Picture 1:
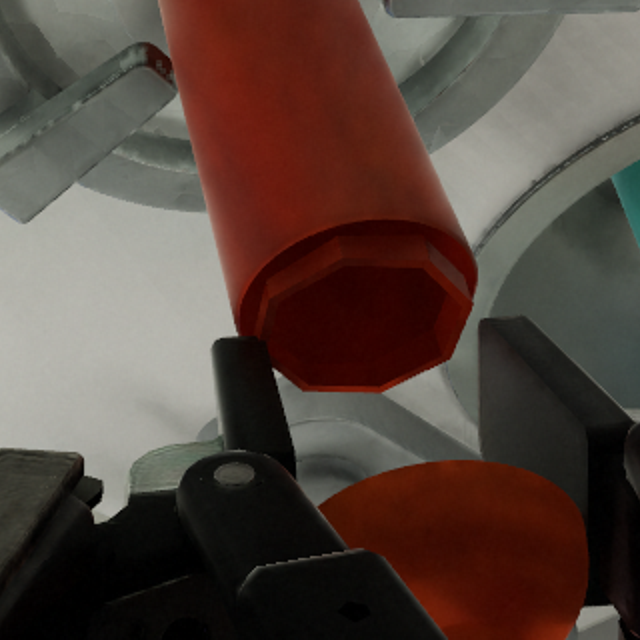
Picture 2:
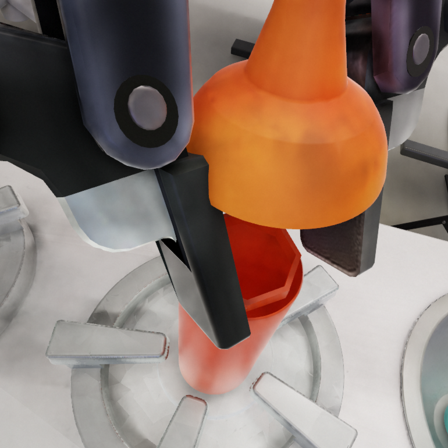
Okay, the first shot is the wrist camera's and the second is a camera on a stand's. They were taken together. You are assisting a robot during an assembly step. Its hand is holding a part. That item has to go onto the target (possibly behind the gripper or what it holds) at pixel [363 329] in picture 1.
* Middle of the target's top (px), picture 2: (245, 252)

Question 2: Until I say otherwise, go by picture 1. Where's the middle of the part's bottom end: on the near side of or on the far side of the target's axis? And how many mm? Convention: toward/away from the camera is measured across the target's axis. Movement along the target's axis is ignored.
2.9 mm to the far side

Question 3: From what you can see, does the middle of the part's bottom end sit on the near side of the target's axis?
No
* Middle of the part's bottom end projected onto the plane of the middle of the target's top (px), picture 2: (256, 257)
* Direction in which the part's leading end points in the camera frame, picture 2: [-0.08, 0.56, 0.82]
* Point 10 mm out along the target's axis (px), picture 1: (378, 389)

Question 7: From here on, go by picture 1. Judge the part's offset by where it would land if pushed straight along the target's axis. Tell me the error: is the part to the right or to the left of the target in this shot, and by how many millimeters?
To the right, 1.1 millimeters

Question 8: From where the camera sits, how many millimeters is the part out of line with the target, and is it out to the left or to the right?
1.1 mm, to the right
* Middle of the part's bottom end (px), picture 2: (281, 157)
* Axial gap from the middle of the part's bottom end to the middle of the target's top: 32.1 mm
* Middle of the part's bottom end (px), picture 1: (429, 557)
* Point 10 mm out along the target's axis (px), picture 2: (250, 228)
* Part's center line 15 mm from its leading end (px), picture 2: (296, 60)

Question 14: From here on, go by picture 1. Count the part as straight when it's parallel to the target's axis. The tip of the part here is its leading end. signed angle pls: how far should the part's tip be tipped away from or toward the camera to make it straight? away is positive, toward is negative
-7°

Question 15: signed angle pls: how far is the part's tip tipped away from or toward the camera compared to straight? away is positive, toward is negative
+7°
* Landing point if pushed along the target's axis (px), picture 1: (374, 341)
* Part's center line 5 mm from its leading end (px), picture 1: (439, 595)

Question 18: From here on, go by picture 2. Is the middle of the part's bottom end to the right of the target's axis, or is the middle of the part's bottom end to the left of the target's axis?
Right

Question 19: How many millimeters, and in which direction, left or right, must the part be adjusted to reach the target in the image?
3.0 mm, left
